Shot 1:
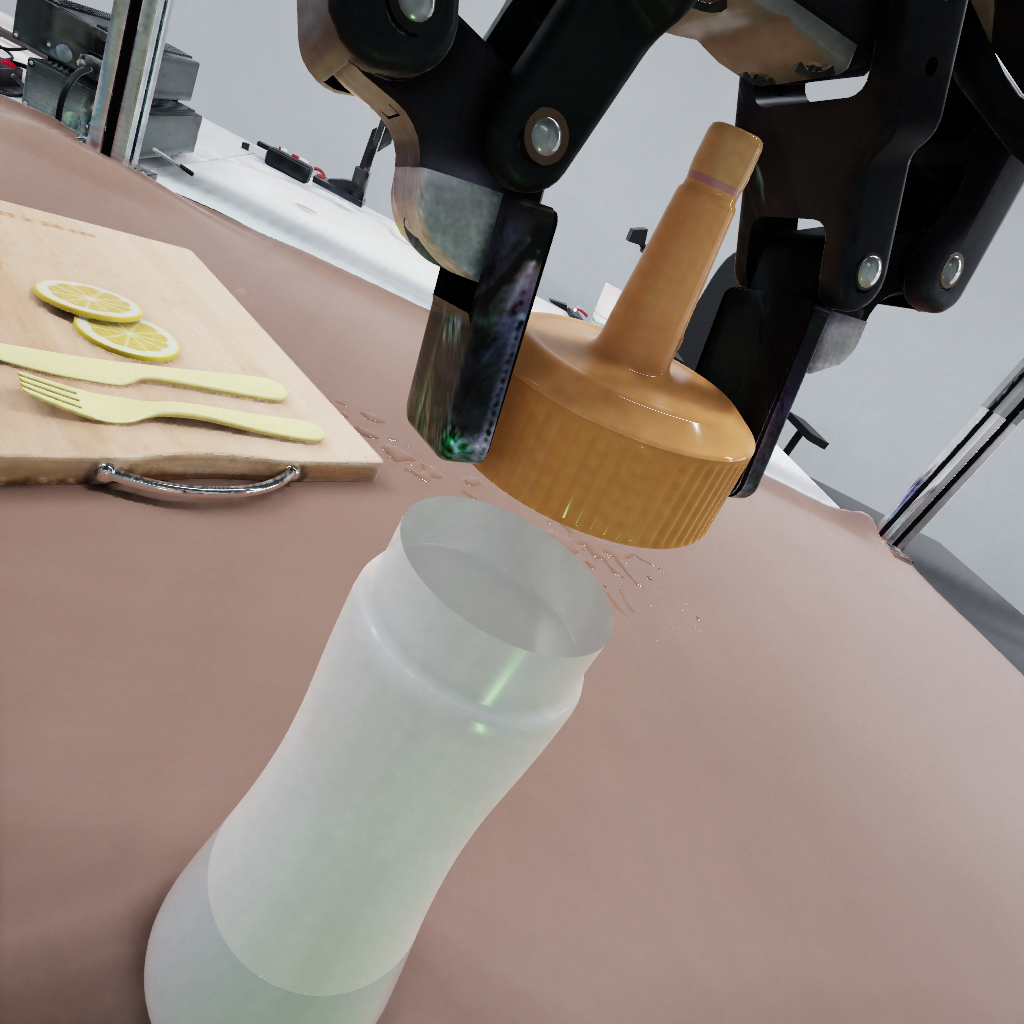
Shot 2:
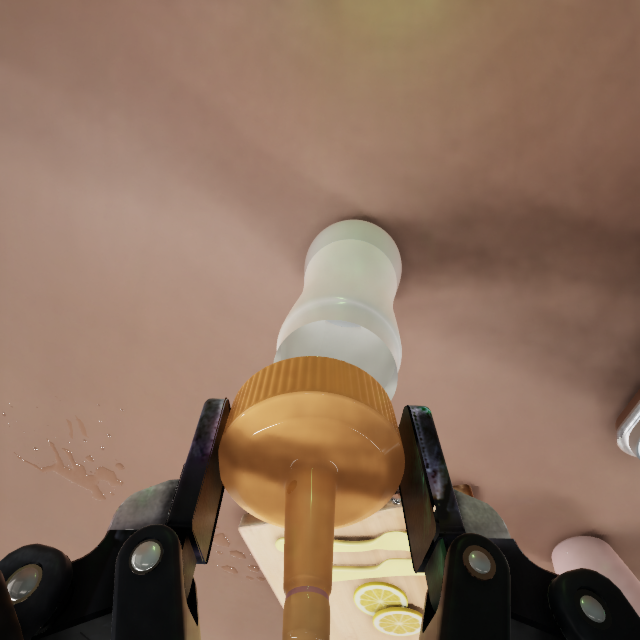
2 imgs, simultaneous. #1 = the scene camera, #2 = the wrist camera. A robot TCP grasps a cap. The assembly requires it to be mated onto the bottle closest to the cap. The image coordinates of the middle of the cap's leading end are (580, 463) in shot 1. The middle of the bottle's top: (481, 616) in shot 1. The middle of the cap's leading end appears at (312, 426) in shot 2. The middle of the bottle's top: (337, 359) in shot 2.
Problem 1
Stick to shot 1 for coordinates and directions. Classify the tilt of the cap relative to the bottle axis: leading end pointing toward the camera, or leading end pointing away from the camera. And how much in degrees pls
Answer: 4° away

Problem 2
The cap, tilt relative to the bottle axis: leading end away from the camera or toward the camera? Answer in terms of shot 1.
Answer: Away

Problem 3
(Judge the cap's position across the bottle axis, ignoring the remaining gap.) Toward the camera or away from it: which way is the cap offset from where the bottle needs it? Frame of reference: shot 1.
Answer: Away

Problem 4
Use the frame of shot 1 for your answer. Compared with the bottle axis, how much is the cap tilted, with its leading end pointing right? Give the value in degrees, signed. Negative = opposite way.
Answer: +6

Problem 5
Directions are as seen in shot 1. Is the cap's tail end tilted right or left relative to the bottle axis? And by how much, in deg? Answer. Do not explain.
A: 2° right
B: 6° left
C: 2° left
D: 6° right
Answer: B

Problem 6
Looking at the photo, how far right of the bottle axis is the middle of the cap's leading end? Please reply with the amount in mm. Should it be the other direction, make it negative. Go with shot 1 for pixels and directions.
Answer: +1
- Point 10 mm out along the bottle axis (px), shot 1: (503, 581)
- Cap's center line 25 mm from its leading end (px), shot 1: (638, 342)
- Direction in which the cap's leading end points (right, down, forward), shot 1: [-0.35, 0.81, 0.47]
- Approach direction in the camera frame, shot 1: [-0.46, 0.78, 0.42]
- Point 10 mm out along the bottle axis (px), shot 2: (334, 371)
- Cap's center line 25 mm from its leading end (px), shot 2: (310, 490)
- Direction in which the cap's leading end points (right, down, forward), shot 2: [0.00, -0.42, 0.91]
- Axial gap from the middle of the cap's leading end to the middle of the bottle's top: 38 mm
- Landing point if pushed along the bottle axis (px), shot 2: (325, 366)
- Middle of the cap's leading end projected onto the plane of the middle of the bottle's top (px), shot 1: (492, 605)

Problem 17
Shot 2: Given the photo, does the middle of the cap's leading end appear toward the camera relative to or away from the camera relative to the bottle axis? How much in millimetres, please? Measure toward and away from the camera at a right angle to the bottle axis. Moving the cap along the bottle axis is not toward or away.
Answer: 5 mm away

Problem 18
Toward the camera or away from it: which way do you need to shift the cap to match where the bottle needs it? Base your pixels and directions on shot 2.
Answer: Toward
